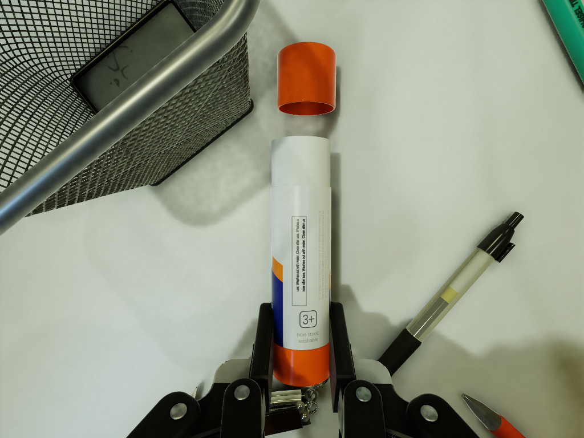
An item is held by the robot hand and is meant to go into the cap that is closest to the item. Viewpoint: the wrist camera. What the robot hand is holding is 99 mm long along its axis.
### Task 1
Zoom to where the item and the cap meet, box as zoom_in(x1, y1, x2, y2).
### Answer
zoom_in(110, 0, 460, 350)
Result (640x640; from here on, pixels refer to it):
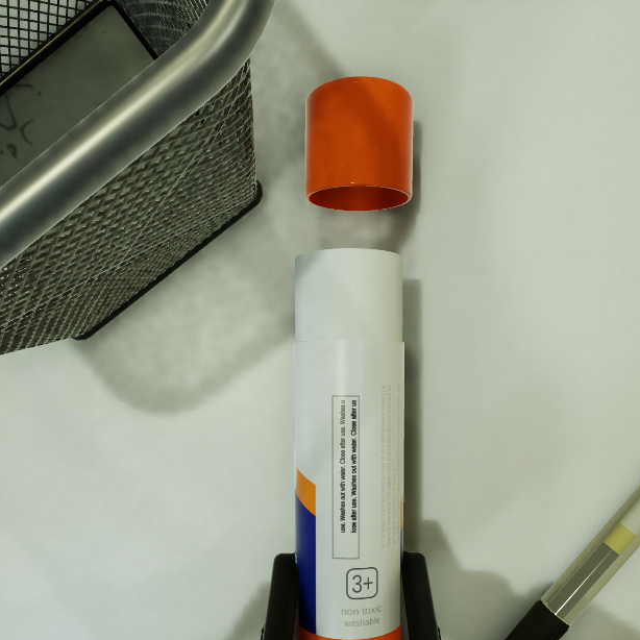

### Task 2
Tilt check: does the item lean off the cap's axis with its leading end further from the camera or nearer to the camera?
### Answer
further

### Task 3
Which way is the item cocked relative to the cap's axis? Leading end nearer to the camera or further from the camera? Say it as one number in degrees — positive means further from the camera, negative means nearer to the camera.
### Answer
2

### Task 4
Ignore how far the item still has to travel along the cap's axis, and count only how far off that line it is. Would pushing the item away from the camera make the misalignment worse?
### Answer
No

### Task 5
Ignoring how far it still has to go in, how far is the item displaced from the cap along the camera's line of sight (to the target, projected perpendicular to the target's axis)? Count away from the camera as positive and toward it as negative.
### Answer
-17.7 mm

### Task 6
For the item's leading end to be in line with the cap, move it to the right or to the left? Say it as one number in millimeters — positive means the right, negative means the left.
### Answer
2.2

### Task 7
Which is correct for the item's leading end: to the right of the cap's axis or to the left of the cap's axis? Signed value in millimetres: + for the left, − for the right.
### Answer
2.2
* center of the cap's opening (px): (358, 199)
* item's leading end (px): (348, 259)
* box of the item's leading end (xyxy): [295, 248, 402, 268]
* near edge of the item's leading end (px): (348, 248)
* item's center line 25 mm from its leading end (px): (348, 367)
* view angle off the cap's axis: 76 degrees
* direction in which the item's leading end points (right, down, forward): [0.00, -1.00, -0.05]
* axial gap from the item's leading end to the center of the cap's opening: 17.8 mm
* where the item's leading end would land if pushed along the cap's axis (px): (349, 180)
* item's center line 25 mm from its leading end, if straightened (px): (347, 367)
